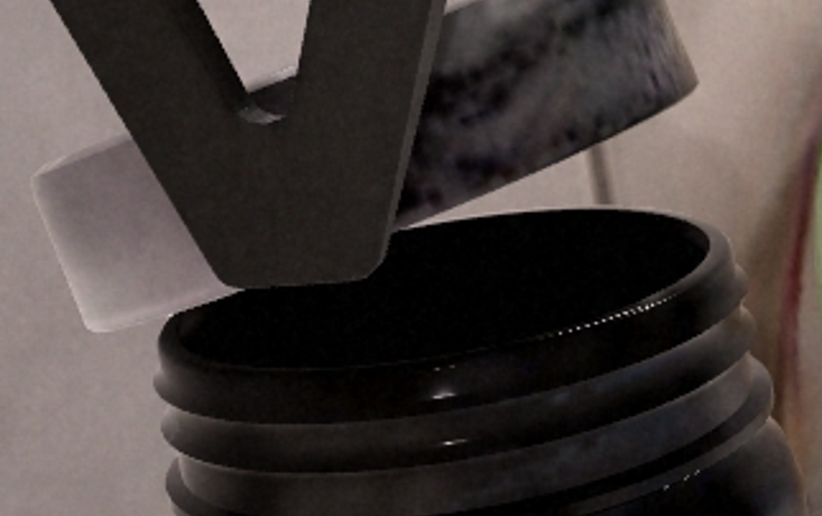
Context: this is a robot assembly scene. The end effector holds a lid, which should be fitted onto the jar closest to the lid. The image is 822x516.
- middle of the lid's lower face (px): (395, 206)
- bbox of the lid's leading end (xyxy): [88, 84, 701, 333]
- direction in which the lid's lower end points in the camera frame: [0.37, 0.93, 0.02]
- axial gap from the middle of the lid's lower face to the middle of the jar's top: 8 mm
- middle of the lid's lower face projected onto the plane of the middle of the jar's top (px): (408, 284)

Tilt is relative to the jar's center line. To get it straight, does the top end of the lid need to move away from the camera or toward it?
Toward

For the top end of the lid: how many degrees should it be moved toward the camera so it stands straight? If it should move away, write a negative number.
+8°

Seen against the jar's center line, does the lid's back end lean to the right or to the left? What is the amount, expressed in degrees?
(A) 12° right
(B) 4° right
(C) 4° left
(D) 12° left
D

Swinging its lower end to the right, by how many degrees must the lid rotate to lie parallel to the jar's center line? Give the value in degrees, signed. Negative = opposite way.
-12

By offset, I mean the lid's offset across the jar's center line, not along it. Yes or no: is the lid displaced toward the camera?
No

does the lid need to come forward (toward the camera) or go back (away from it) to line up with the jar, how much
forward, 2 mm
